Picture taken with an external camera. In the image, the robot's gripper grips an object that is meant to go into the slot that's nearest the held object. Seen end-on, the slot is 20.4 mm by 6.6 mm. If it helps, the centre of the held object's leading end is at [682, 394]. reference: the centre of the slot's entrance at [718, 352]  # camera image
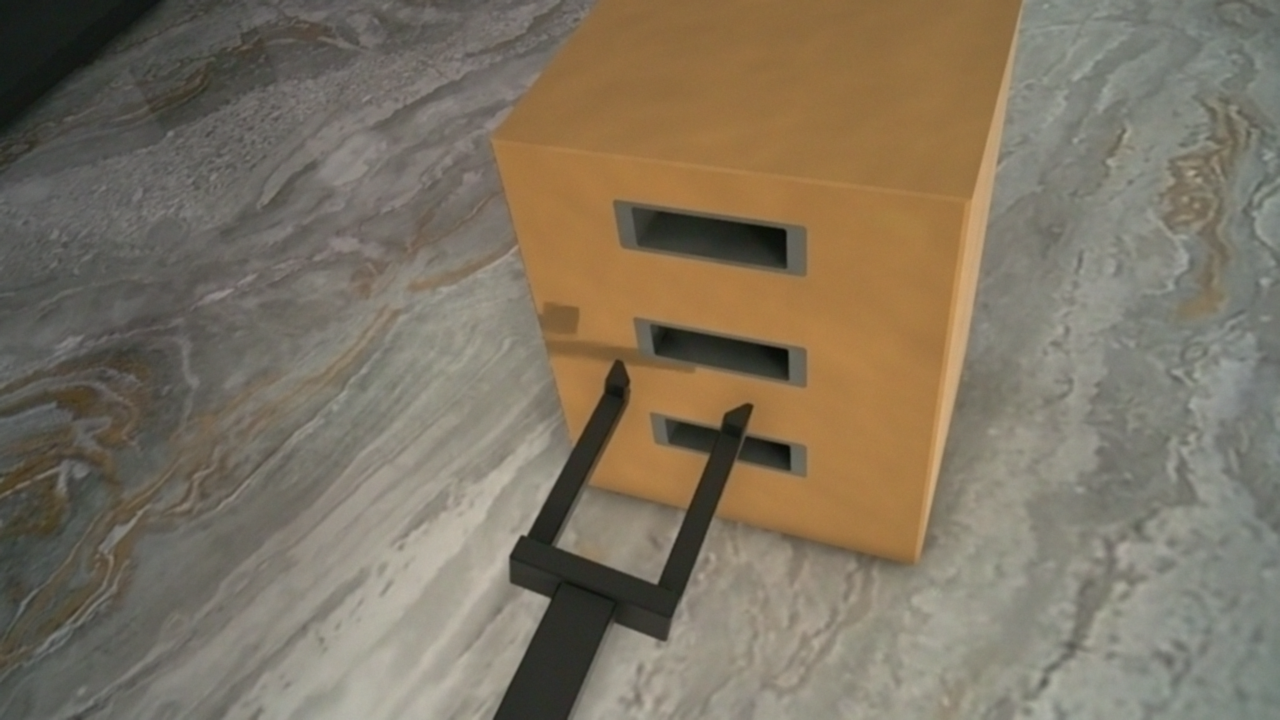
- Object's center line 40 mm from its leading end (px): [566, 645]
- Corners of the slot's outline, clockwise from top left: [649, 323], [788, 348], [789, 381], [654, 355]
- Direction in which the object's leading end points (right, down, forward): [0.34, -0.66, 0.67]
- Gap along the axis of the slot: 9.5 mm
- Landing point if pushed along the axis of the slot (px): [704, 345]
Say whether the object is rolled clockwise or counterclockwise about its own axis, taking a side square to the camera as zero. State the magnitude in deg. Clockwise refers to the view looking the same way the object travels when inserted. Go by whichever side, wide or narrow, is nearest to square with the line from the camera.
Counterclockwise, 9 degrees
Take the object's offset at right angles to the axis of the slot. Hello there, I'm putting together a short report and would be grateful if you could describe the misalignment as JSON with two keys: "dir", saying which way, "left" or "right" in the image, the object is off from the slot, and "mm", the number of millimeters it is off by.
{"dir": "left", "mm": 2.3}
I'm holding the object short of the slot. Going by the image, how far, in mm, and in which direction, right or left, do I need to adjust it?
2.3 mm, right
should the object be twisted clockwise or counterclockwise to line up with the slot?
counterclockwise
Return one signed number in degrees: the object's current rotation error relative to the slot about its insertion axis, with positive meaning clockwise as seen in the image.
12
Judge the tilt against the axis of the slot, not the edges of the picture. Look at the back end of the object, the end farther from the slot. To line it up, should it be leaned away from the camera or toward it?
Away
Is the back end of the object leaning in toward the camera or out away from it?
toward
